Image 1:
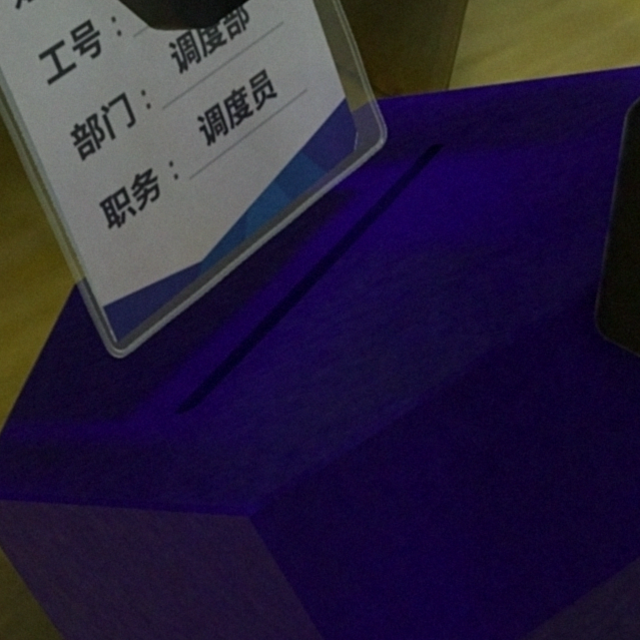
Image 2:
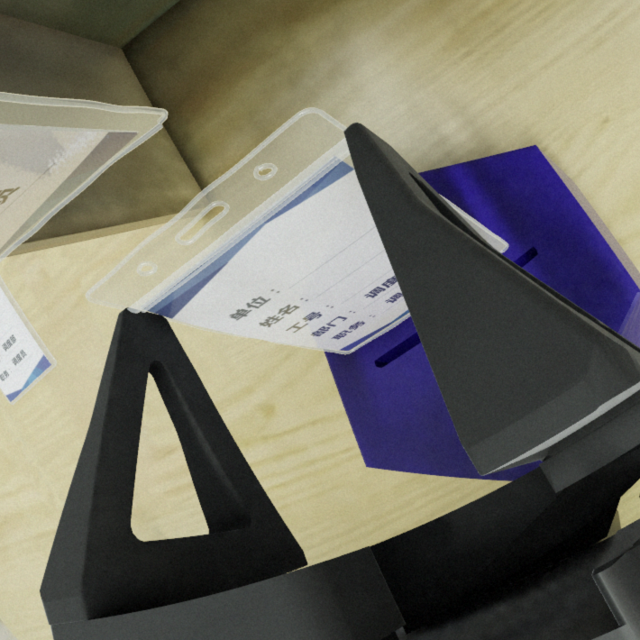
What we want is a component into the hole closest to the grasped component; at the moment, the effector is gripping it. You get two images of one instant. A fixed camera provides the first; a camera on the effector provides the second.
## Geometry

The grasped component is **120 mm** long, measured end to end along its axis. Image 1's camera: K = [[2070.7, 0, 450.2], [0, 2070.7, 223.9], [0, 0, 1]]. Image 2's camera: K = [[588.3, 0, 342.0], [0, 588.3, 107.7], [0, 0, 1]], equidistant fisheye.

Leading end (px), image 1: x=261, y=247
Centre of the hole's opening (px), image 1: x=320, y=269
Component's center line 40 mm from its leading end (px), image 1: x=178, y=38
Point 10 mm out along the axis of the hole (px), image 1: x=293, y=222
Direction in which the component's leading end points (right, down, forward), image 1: [0.31, 0.87, 0.39]
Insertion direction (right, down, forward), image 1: [0.43, 0.81, 0.40]
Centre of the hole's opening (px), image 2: x=452, y=313
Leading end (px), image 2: x=426, y=304
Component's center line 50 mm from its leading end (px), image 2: x=355, y=280
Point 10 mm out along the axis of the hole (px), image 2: x=439, y=309
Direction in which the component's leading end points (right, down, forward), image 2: [0.54, 0.42, 0.73]
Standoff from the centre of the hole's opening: 8.2 mm
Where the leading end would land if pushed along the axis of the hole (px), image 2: x=437, y=308
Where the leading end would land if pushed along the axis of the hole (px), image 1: x=283, y=285

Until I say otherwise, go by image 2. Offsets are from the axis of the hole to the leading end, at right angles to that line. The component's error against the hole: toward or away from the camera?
Away

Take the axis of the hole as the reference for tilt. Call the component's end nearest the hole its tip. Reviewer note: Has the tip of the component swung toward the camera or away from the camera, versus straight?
The tip has swung 7° away from the camera.

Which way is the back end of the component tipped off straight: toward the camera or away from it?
The back end is tipped toward the camera.
